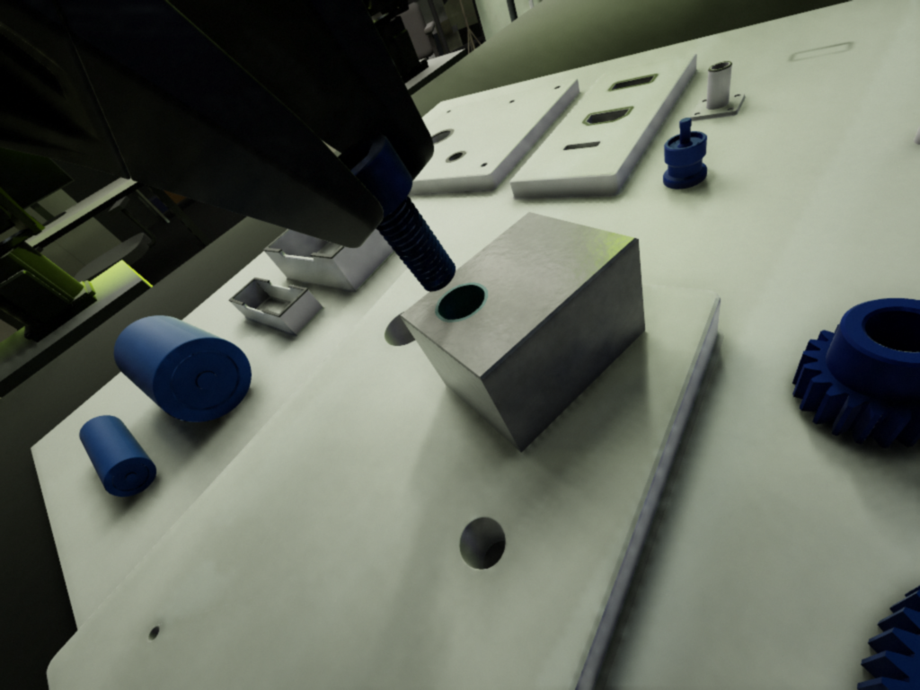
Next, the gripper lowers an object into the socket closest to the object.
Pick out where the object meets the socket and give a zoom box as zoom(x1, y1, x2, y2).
zoom(290, 130, 560, 400)
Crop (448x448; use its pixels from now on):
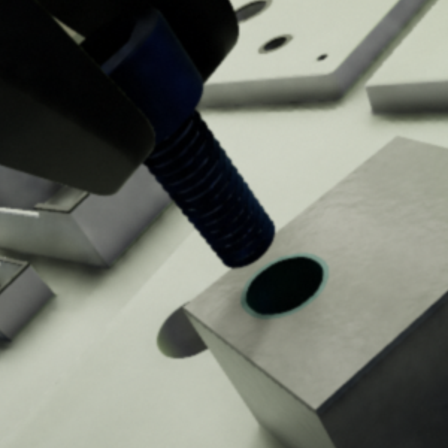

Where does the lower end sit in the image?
(249, 244)

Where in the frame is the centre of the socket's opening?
(284, 284)

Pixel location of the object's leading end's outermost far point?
(240, 227)

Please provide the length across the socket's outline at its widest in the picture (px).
83 px

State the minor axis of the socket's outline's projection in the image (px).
49 px

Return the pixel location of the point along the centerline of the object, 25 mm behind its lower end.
(125, 77)

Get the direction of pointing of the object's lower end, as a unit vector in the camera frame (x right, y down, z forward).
[0.45, 0.54, 0.71]

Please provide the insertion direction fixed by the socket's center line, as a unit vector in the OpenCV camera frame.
[0.36, 0.65, 0.66]

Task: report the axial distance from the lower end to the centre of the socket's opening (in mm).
4.9 mm

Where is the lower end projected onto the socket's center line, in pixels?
(269, 255)

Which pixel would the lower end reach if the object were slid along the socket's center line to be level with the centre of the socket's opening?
(264, 273)

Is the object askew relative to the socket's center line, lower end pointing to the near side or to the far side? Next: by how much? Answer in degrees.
Far side, 5°

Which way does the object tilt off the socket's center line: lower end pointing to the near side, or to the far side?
Far side

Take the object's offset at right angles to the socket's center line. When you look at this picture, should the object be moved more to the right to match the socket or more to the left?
right

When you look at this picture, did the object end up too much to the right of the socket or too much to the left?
left

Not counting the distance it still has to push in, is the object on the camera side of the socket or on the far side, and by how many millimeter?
On the far side, 4.3 mm.

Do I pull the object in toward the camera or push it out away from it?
Pull it in toward the camera, 4.3 mm.

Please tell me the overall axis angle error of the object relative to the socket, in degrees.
9°
